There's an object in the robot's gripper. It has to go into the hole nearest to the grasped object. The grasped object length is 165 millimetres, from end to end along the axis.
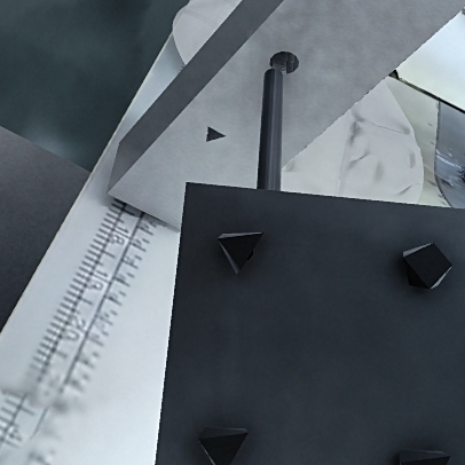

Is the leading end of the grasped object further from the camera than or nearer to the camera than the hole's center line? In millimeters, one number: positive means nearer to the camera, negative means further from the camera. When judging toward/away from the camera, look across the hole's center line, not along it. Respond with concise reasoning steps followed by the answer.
Leading end at [273, 76], hole at [284, 62]
Gap along the axis ≈ 7.6 mm
Pushed straight in, it lands at [274, 63]
Its miss has a component of 0.9 px further from the camera
Scale that way ≈ 2.09 px/mm
Offset = 0.9 / 2.09 = 0.4 mm
Final answer: -0.4

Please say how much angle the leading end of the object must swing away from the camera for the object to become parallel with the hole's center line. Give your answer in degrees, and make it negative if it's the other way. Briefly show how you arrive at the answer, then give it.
If it were straight, the object would be seen about 41° from end-on
It's seen about 29° from end-on
Its back end leans 41 - 29 = 12° nearer to the camera, so its leading end points further from the camera
Final answer: -12

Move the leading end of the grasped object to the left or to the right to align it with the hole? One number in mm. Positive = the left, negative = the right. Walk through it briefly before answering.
Leading end at [273, 76], hole at [284, 62]
Gap along the axis ≈ 7.6 mm
Pushed straight in, it lands at [274, 63]
Its miss has a component of 10.0 px to the left
Scale that way ≈ 2.72 px/mm
Offset = 10.0 / 2.72 = 3.7 mm
Final answer: -3.7

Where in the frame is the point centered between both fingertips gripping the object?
[262, 336]

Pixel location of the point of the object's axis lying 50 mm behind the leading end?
[270, 156]

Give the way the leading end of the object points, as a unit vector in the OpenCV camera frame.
[0.10, -0.50, 0.86]

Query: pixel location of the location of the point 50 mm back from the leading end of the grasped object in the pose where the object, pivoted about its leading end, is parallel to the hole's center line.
[267, 180]

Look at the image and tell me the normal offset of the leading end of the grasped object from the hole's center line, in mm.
3.7 mm
